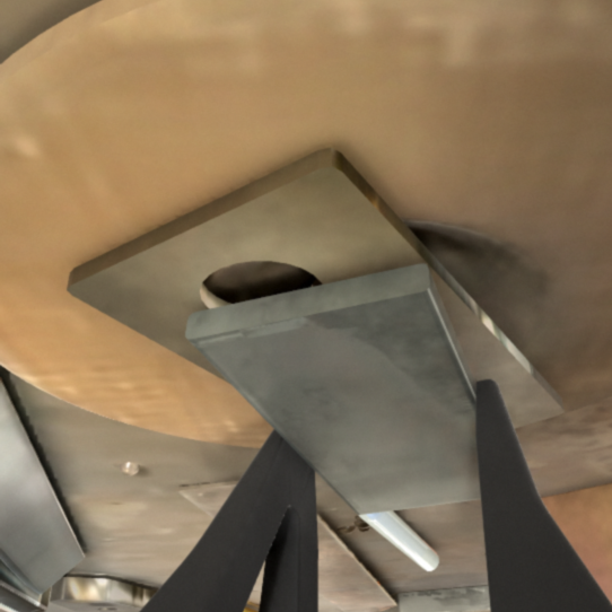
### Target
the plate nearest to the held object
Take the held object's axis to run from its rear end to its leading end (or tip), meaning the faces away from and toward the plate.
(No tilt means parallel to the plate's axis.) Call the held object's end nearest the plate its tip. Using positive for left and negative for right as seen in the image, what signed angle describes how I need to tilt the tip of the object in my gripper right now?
2°
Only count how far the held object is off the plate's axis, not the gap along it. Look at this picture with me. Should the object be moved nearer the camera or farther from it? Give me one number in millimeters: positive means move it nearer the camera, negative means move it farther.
+3.4 mm
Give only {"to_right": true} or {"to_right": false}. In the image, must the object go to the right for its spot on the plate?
{"to_right": false}
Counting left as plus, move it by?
2.2 mm
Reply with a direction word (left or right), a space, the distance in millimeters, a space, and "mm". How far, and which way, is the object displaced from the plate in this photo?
right 2.2 mm
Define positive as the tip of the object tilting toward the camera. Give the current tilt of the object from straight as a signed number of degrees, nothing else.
-6
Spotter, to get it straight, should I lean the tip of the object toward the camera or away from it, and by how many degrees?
Toward the camera, 6°
